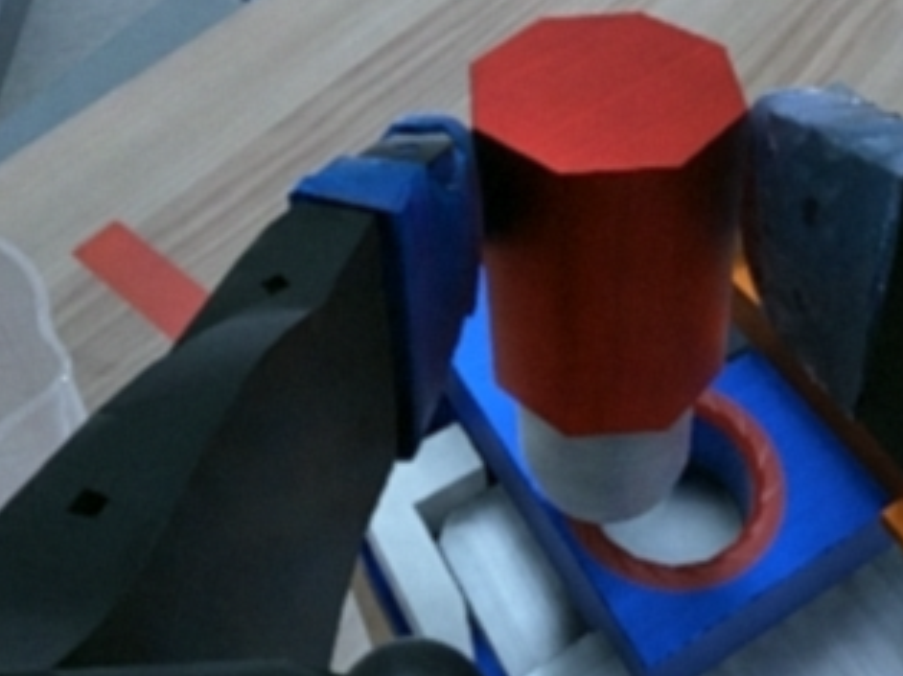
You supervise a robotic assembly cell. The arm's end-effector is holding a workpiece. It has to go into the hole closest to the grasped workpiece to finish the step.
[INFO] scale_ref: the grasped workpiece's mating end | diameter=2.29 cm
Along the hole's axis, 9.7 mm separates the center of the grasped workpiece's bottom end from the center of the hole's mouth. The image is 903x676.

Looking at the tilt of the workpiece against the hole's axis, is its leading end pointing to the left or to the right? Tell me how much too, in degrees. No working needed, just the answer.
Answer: 0°
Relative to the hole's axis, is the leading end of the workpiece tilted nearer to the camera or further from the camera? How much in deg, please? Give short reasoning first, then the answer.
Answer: Leading end at (603, 457)
50 mm back along its center line: (603, 182)
If it were straight, that would be at (602, 216)
The difference has a component of 35.8 px further from the camera
At about 6.75 px/mm, that's 35.8 / 6.75 = 5.3 mm
Its rear end leans asin(5.3 / 50) = 6° that way, so its leading end points nearer to the camera
Answer: Nearer, 6°
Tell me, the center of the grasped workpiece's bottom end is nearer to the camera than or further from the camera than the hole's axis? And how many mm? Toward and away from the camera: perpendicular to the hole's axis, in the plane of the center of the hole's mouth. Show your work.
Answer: Leading end at (603, 457), hole at (668, 476)
Gap along the axis ≈ 9.7 mm
Pushed straight in, it lands at (603, 493)
Its miss has a component of 22.1 px nearer to the camera
Scale that way ≈ 6.45 px/mm
Offset = 22.1 / 6.45 = 3.4 mm
Answer: Nearer, 3.4 mm
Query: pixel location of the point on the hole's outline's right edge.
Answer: (760, 484)
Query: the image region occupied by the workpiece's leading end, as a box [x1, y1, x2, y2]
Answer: [527, 396, 680, 527]
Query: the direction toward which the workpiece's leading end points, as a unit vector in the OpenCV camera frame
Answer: [0.06, 0.81, 0.58]
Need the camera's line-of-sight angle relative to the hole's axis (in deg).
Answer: 29°
